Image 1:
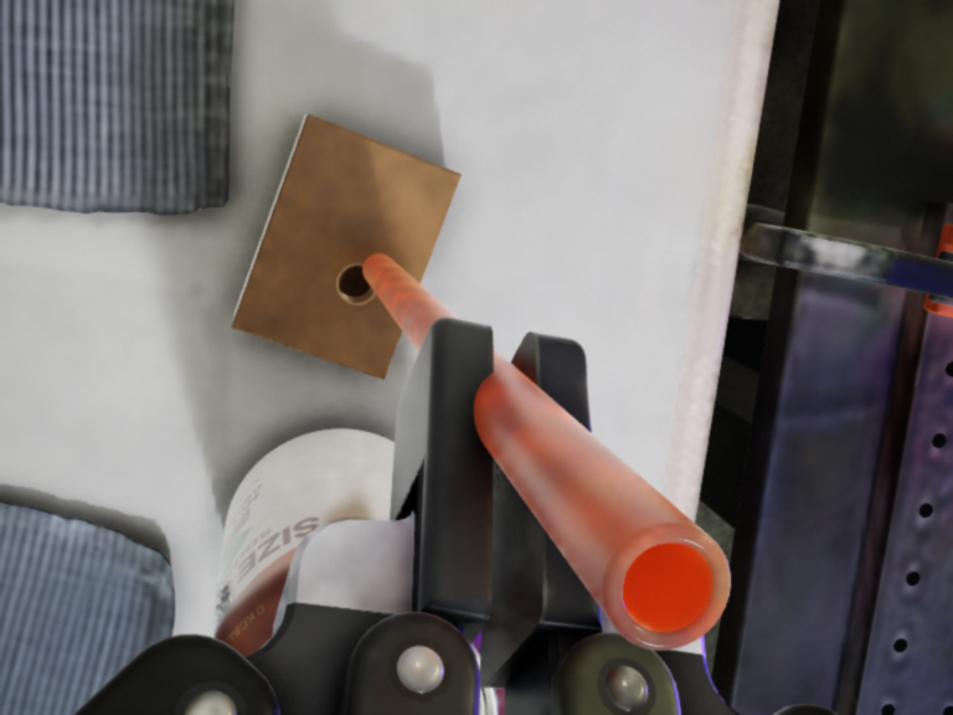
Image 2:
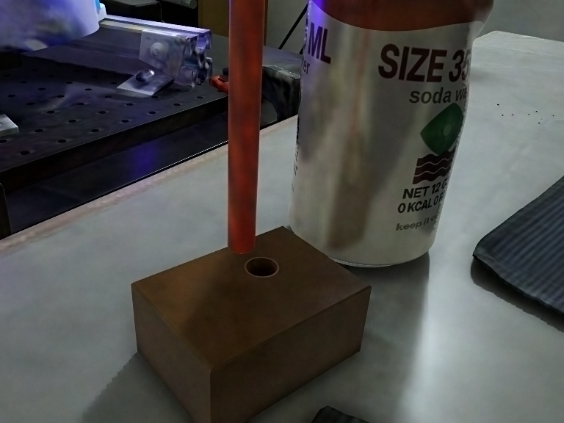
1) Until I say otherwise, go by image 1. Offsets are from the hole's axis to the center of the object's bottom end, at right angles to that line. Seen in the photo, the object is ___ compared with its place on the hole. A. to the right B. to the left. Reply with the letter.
A
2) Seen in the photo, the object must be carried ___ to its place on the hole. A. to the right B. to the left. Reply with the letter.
B
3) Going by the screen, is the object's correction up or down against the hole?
The correction is down on the screen.
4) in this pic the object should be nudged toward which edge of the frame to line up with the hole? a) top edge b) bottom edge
b
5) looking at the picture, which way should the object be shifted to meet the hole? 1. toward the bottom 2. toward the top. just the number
1
